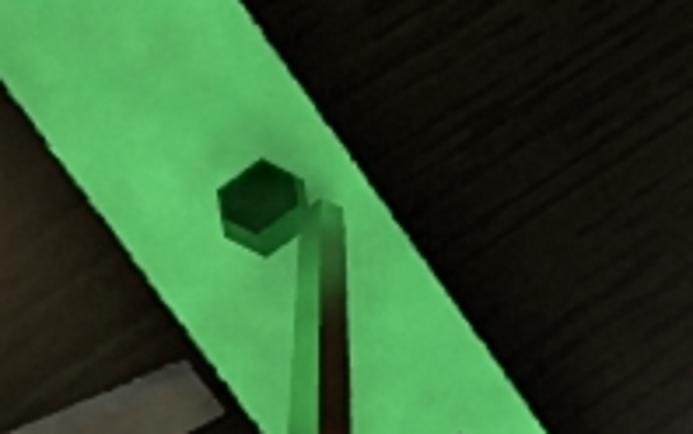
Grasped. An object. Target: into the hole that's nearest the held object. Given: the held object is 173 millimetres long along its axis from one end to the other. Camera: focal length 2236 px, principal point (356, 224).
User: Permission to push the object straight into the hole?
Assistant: No. Tilt the object's rear end 4° right, pivoting on its leading end. Move the object 5 mm left. Then guide it straight in.

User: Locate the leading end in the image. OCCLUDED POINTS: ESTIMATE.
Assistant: (322, 220)

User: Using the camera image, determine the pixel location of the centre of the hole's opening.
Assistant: (263, 208)

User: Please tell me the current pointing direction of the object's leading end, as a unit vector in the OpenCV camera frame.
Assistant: [-0.05, -0.18, 0.98]

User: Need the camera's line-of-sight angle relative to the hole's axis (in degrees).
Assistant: 10

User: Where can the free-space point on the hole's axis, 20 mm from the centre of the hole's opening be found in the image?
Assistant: (281, 245)

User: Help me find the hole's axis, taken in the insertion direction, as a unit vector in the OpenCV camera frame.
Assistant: [-0.11, -0.16, 0.98]

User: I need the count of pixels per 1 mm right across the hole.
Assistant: 10.8

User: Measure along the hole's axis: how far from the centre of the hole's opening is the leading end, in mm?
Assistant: Can't tell exactly when looking along the axis: probably 0 to 15 mm. A side view would settle it.

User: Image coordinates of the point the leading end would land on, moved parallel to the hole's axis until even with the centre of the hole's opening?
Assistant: (322, 219)

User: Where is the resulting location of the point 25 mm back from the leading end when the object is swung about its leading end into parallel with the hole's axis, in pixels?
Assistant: (352, 269)
